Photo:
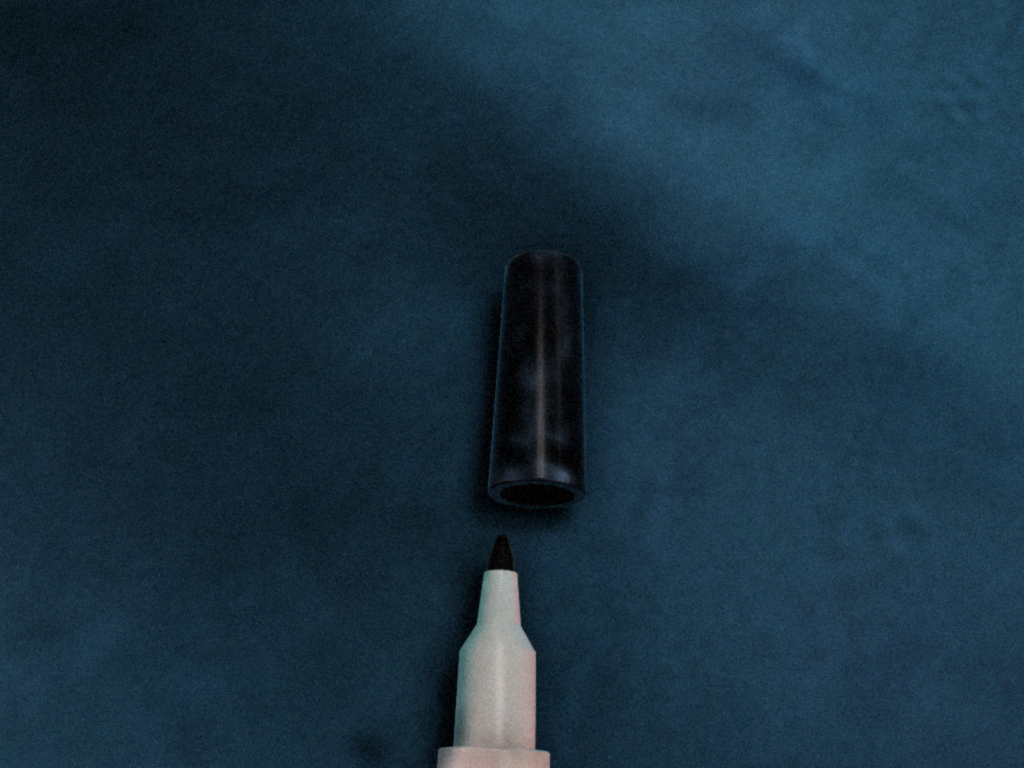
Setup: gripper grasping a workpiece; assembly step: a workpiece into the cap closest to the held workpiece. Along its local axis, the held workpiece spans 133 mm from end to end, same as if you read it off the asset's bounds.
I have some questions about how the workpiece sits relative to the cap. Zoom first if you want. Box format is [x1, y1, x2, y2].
[270, 388, 650, 768]
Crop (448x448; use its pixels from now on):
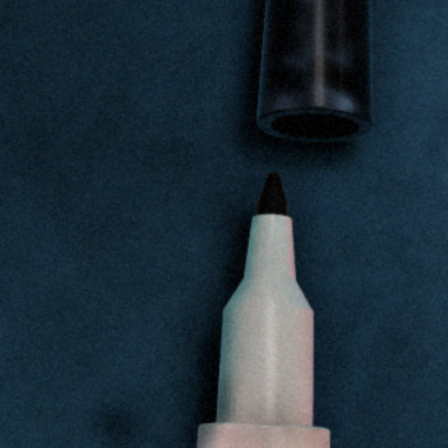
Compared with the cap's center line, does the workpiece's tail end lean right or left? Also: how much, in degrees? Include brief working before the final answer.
Leading end at (273, 174)
30 mm back along its center line: (265, 410)
If it were straight, that would be at (263, 410)
The difference has a component of 1.4 px right
At about 8.03 px/mm, that's 1.4 / 8.03 = 0.2 mm
Its tail end leans asin(0.2 / 30) = 0° that way
Final answer: 0 degrees
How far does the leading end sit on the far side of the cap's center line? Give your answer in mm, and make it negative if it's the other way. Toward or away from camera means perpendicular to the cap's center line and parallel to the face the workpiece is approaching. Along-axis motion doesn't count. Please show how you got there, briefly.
Leading end at (273, 174), cap at (314, 126)
Gap along the axis ≈ 8.1 mm
Pushed straight in, it lands at (276, 116)
Its miss has a component of 8.3 px towards the camera
Scale that way ≈ 2.11 px/mm
Offset = 8.3 / 2.11 = 3.9 mm
Final answer: -3.9
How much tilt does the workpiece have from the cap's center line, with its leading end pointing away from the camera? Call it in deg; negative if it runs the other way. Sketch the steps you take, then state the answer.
If it were straight, the workpiece would be seen about 76° from end-on
It's seen about 75° from end-on
Its tail end leans 76 - 75 = 1° towards the camera, so its leading end points away from the camera
Final answer: 1
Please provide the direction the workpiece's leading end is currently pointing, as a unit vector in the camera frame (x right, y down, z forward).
[0.03, -0.92, 0.39]
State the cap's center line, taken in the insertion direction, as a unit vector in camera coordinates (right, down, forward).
[0.04, -0.92, 0.39]
